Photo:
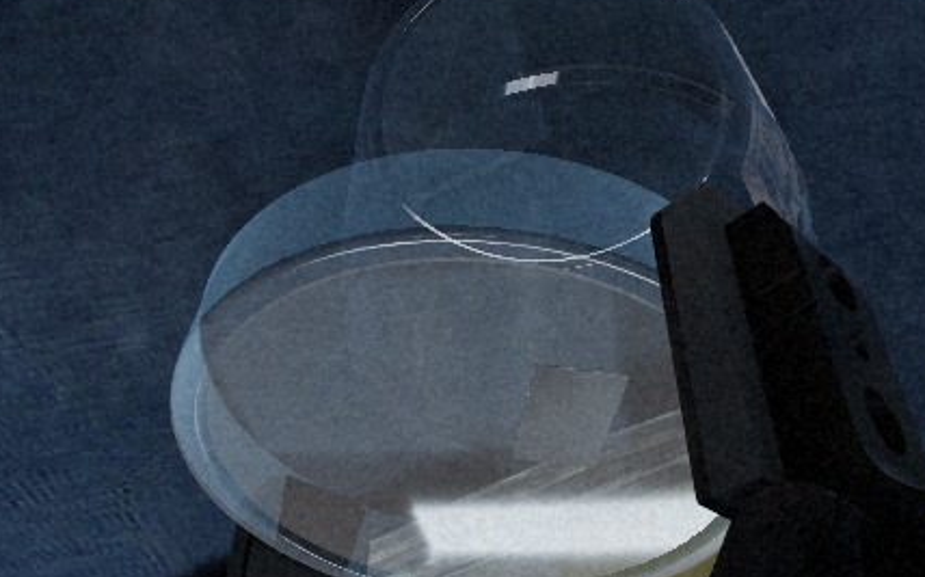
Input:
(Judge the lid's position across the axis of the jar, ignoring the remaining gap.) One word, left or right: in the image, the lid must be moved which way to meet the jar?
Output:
right
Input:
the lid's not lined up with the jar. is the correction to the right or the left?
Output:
to the right
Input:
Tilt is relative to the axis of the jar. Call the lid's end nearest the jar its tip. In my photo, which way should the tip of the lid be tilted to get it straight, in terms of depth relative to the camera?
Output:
Away from the camera
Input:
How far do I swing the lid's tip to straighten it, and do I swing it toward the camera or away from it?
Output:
2°, away from the camera
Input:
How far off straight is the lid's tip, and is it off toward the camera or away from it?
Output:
2°, toward the camera
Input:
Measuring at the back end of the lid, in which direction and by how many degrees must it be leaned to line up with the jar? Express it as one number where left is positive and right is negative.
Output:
-6°
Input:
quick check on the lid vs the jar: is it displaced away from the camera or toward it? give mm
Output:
toward the camera, 6 mm
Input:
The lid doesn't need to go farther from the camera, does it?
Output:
Yes, it does.
